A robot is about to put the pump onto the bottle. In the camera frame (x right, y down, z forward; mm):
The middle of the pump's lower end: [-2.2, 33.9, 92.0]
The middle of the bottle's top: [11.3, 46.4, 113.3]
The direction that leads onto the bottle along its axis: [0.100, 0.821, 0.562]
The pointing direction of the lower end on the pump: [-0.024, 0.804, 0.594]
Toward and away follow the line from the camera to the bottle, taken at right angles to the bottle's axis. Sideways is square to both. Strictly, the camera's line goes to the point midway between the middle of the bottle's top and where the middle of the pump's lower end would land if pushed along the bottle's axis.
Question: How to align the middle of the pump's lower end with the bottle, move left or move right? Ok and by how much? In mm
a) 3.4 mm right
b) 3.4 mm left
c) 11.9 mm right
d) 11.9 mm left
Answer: c

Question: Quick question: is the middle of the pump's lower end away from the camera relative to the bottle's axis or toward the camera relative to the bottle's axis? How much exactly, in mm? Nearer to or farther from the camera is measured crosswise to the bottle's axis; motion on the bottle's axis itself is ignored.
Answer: toward, 9.7 mm

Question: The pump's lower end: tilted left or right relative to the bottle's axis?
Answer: left

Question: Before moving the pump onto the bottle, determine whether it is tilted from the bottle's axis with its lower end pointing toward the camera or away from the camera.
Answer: away
